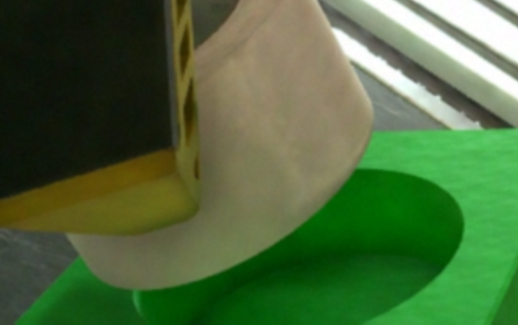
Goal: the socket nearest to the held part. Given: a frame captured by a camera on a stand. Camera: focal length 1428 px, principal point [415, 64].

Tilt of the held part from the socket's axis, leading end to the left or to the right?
Right

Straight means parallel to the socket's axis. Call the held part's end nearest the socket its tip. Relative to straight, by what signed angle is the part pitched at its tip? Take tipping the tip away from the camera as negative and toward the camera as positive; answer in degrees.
-3°

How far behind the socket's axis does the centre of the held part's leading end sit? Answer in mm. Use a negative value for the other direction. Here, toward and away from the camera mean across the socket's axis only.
15.7

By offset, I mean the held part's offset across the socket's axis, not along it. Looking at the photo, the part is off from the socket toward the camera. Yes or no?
No
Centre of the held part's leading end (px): [228, 177]
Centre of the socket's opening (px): [298, 249]
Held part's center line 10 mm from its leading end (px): [206, 140]
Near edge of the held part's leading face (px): [249, 259]
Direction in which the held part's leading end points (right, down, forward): [0.40, 0.80, 0.45]
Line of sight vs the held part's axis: 63°
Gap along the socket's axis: 11.9 mm
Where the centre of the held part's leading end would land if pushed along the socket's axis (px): [242, 227]
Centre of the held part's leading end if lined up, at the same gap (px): [285, 197]
